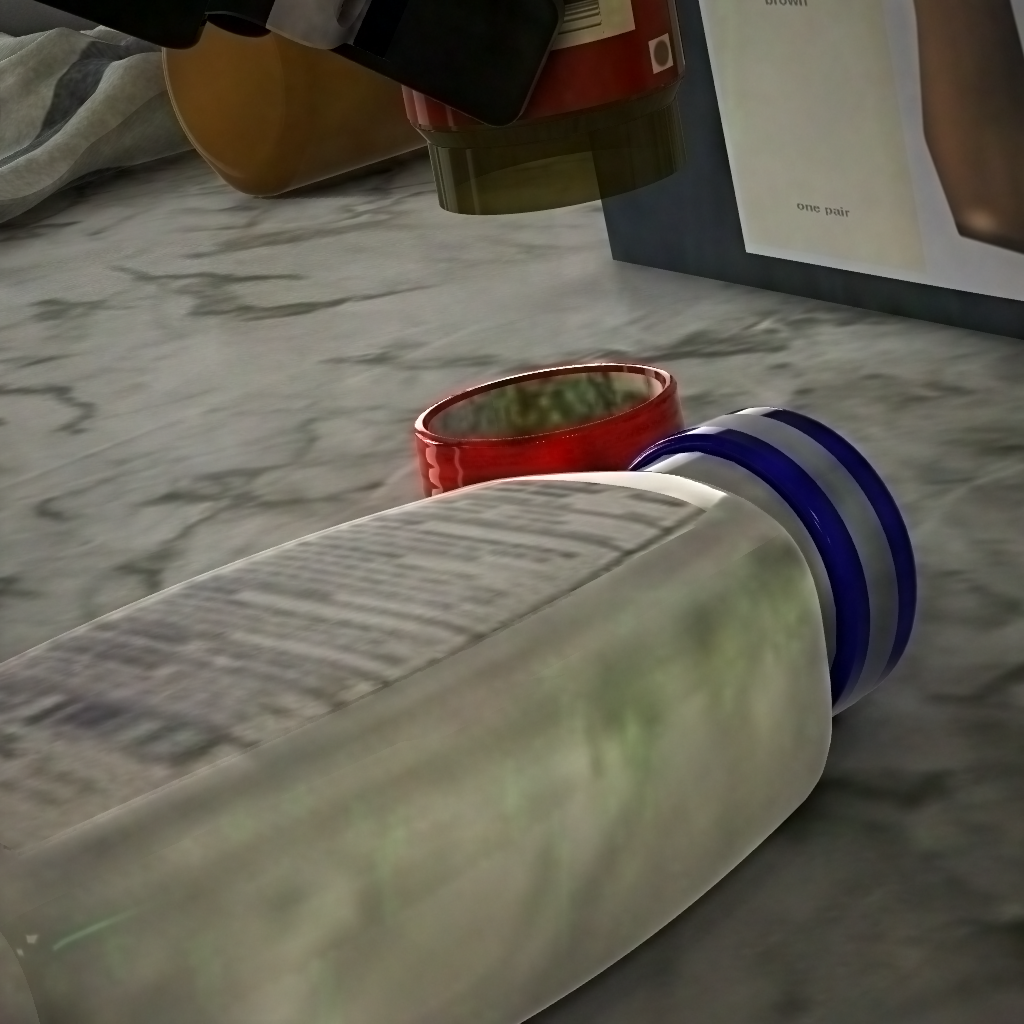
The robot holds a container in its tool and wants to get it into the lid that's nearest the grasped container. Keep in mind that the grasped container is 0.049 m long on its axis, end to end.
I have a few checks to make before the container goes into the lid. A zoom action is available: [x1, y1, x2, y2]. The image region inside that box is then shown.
[280, 0, 910, 630]
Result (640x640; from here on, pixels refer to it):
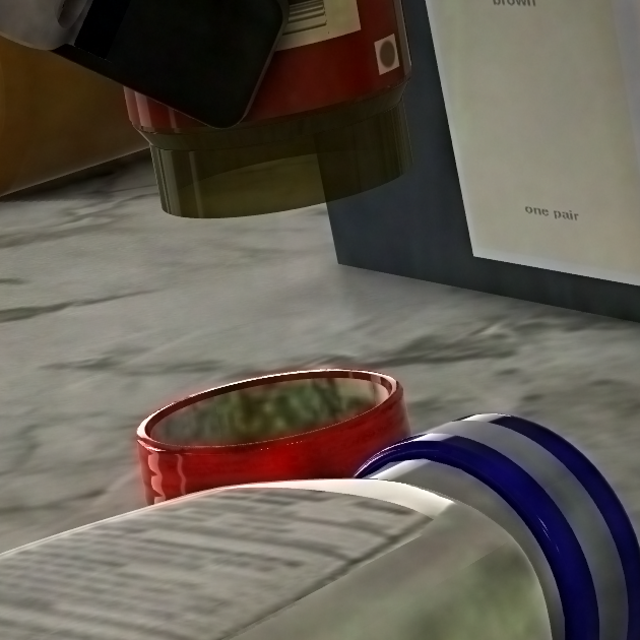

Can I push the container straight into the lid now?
No. Shift the container 9.1 mm to the left and 0.8 mm away from the viewer. Then slide it straight in.
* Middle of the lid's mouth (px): (268, 407)
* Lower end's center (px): (287, 183)
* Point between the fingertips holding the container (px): (305, 39)
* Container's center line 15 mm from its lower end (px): (270, 90)
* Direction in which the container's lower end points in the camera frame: [0.18, 0.94, 0.30]
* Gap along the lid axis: 35.4 mm
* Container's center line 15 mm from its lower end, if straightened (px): (270, 89)
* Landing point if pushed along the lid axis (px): (324, 399)
